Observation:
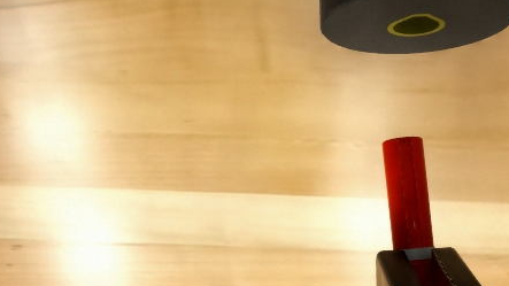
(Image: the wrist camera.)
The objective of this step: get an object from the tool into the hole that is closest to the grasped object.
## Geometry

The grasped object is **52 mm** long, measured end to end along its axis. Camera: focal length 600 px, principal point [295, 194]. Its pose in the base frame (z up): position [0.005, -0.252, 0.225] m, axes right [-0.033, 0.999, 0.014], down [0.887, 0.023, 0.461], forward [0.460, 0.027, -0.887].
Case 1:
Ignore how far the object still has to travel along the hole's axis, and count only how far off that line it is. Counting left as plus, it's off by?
4.9 mm

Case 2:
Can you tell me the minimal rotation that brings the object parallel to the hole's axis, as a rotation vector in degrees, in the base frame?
[2, 2, -3]

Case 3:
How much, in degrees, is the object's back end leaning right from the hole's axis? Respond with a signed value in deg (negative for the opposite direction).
4

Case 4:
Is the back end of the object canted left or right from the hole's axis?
right

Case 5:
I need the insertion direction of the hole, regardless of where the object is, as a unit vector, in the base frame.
[-0.85, -0.04, -0.52]

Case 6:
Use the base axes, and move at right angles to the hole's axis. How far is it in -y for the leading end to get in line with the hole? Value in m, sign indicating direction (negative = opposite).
-0.0047

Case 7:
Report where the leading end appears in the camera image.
[402, 139]

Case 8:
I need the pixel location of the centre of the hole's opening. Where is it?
[416, 25]

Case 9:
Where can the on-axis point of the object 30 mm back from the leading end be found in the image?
[413, 247]

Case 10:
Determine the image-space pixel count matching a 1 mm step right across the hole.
3.6

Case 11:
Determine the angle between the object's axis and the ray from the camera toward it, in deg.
81°

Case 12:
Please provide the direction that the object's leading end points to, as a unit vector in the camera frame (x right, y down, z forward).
[-0.09, -0.99, 0.09]

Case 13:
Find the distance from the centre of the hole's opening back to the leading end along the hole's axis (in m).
0.0322 m

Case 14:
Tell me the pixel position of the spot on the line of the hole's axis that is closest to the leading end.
[420, 138]

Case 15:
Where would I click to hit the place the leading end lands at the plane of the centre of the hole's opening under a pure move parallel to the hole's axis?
[398, 27]

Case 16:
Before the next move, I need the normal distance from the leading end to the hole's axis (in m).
0.0049 m
